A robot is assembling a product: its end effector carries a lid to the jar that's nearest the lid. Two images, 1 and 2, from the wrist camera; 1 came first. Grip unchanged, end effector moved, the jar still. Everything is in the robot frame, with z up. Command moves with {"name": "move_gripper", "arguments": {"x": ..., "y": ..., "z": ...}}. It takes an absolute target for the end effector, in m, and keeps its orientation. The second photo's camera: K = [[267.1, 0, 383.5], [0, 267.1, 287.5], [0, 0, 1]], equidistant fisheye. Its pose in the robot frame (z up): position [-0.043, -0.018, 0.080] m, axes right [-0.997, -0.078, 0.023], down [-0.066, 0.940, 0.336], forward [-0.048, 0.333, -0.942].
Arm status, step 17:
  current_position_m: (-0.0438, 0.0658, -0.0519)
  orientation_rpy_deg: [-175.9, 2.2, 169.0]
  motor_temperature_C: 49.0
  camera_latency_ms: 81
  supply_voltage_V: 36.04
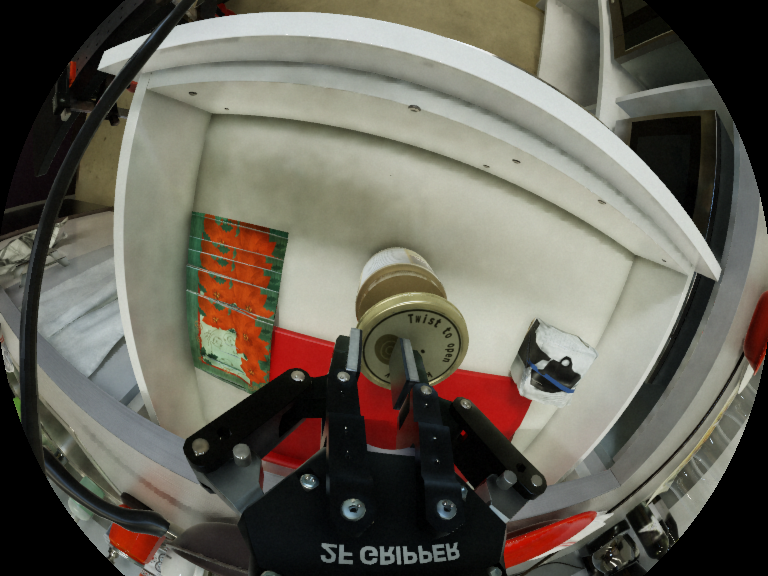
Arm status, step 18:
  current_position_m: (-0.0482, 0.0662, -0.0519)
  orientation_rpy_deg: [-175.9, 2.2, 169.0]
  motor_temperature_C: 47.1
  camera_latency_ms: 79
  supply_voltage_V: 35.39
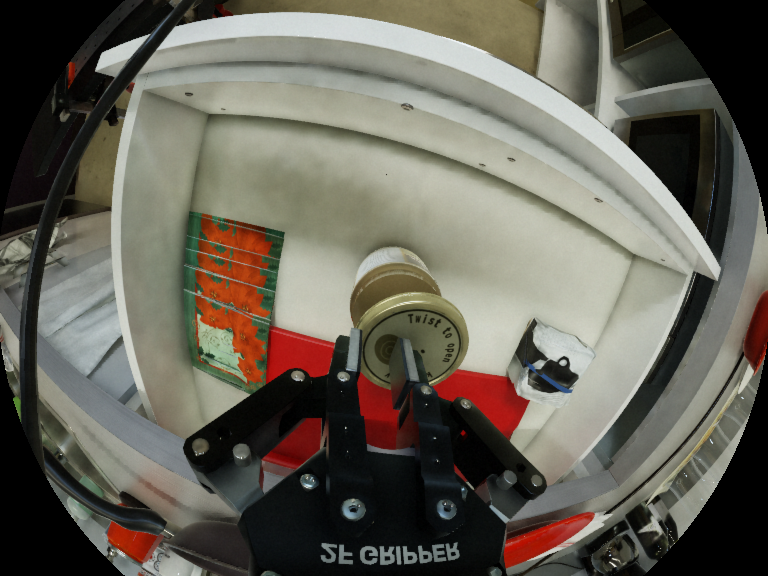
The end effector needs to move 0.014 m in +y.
{"name": "move_gripper", "arguments": {"x": -0.0482, "y": 0.0802, "z": -0.0519}}
